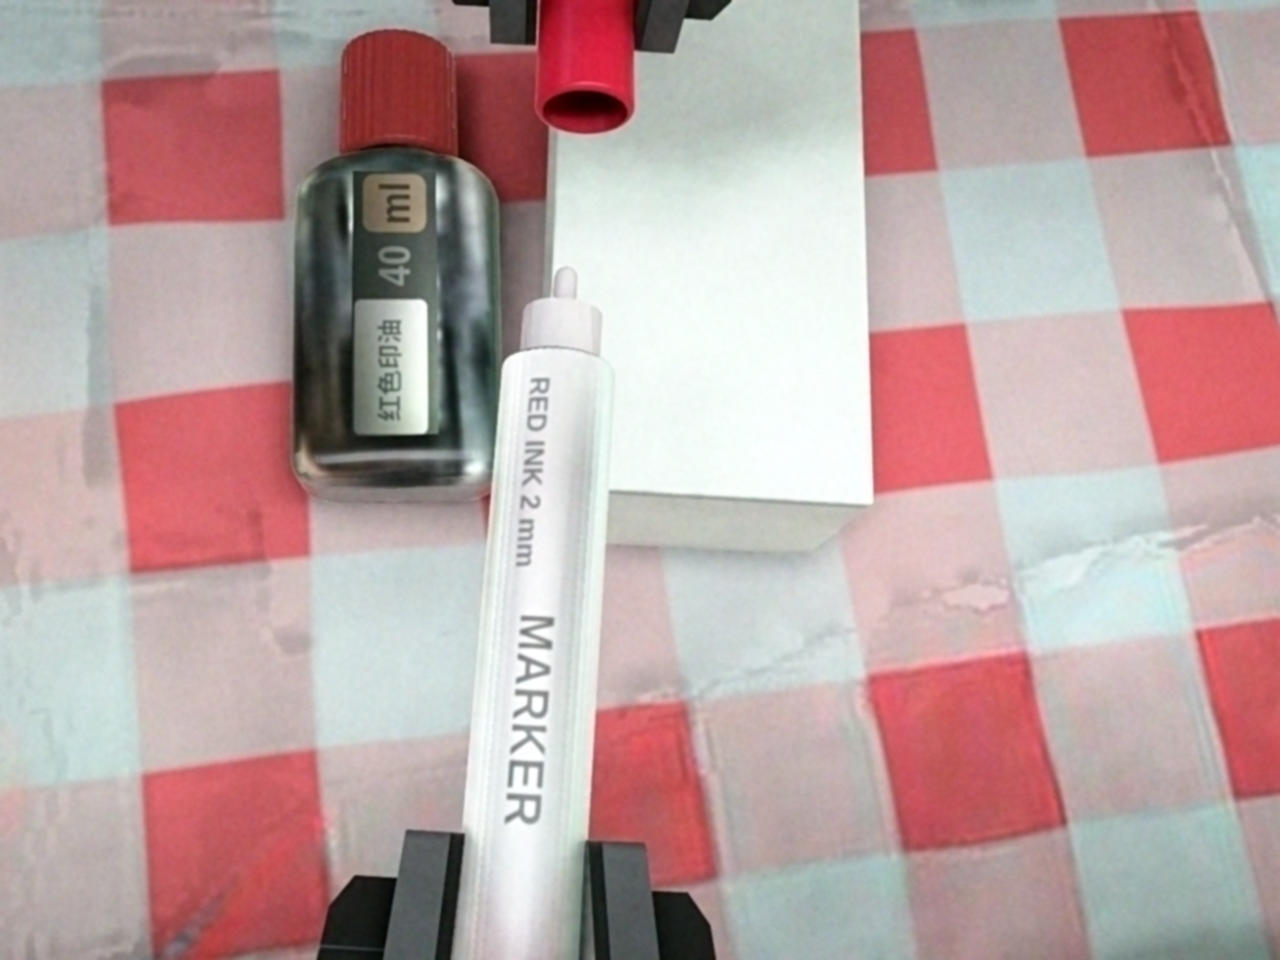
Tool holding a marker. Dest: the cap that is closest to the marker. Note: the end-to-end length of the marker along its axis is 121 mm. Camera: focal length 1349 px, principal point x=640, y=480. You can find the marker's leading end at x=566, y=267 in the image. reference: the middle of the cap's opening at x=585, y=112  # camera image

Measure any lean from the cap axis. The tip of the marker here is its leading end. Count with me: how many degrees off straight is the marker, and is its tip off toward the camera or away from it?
3.7 degrees, away from the camera.
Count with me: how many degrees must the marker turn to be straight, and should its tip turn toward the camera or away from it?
3.7 degrees, toward the camera.
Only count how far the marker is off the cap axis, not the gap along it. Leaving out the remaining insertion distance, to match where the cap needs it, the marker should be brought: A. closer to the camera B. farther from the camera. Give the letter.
B
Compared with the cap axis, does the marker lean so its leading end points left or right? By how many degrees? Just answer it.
right, 3.1 degrees
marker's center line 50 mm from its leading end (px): x=539, y=637
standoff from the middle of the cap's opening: 24 mm
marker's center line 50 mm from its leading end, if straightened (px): x=561, y=642
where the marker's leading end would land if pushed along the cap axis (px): x=569, y=101
